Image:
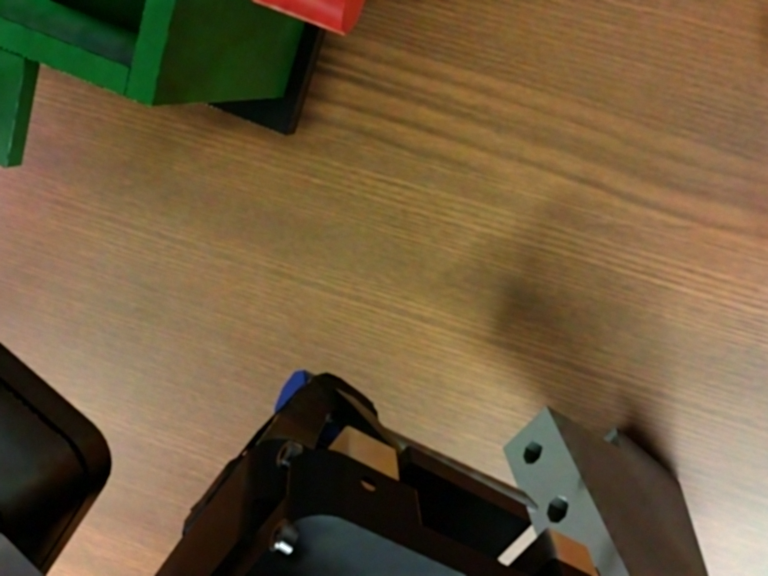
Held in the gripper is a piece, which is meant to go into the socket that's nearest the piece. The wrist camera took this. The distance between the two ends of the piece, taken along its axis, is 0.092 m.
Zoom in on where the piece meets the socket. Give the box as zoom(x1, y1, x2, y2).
zoom(480, 460, 590, 570)
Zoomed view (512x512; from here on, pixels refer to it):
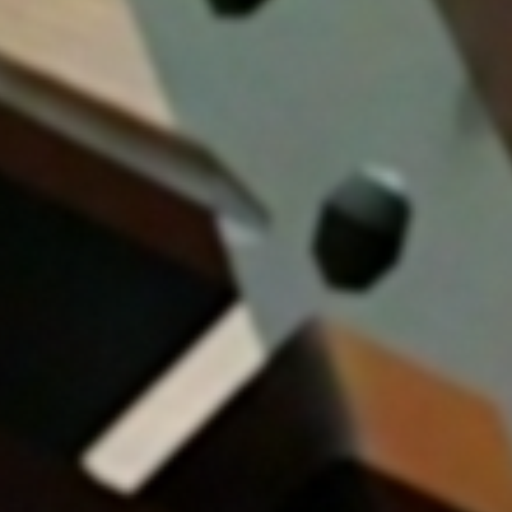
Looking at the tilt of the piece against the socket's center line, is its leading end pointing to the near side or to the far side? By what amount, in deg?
2.7 degrees to the near side
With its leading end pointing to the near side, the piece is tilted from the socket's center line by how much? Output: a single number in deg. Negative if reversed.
2.7
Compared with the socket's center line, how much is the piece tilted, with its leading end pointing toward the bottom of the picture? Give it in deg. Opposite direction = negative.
-2.0
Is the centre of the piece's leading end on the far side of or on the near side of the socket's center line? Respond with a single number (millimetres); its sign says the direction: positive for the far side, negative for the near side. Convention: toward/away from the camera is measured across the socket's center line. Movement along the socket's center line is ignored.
-4.3
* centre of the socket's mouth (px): (360, 231)
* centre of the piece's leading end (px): (261, 226)
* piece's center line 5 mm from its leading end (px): (207, 202)
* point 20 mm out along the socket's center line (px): (163, 129)
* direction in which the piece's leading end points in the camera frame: [0.81, 0.44, 0.38]
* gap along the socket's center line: 12.3 mm
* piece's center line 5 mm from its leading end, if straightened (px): (210, 201)
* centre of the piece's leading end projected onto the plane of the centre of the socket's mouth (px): (382, 288)
